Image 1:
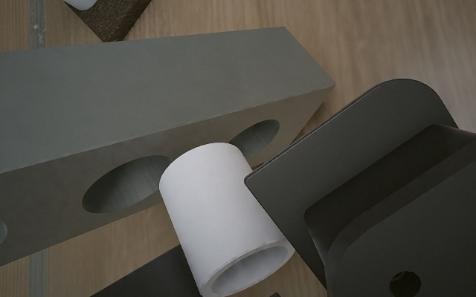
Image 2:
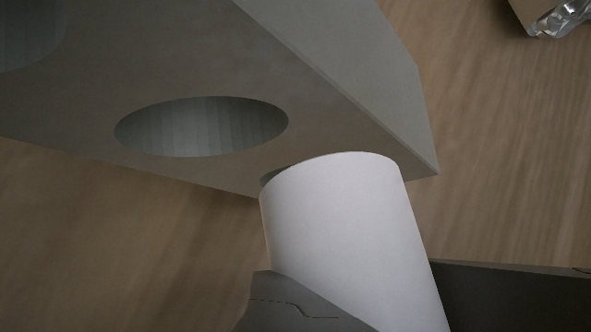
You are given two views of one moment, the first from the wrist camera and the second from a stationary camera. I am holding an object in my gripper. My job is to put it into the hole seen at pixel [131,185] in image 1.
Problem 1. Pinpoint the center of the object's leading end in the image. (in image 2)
[329, 187]

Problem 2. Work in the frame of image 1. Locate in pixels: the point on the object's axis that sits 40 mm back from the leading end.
[249, 268]

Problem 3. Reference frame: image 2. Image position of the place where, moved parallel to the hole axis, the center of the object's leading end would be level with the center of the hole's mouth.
[320, 127]

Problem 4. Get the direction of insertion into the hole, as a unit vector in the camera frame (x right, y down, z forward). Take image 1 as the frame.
[-0.53, -0.77, 0.36]

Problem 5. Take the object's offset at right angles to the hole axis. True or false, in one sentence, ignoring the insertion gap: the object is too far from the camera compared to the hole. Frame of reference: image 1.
False, it is not too far from the camera.

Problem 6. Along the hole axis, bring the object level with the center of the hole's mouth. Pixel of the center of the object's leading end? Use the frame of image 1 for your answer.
[183, 143]

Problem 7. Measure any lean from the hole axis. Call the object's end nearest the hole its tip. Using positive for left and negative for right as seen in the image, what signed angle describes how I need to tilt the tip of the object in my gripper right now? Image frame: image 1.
6°

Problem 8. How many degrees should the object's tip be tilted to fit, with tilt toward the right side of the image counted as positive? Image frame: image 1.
-6°

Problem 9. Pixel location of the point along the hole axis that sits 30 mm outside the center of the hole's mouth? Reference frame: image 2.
[216, 263]

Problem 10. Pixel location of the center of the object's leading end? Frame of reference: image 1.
[202, 173]

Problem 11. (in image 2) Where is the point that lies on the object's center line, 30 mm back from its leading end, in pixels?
[359, 314]

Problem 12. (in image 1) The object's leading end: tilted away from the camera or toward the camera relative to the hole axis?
away

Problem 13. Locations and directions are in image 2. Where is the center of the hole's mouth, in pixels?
[204, 131]

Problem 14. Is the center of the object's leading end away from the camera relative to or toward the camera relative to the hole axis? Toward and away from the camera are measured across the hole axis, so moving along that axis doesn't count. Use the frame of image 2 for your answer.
away

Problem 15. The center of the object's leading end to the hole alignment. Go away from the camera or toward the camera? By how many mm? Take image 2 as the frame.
toward, 7.0 mm

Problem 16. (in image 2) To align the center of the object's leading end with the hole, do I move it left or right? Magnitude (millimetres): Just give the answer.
left, 27.2 mm

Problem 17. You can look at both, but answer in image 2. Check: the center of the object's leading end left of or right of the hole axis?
right
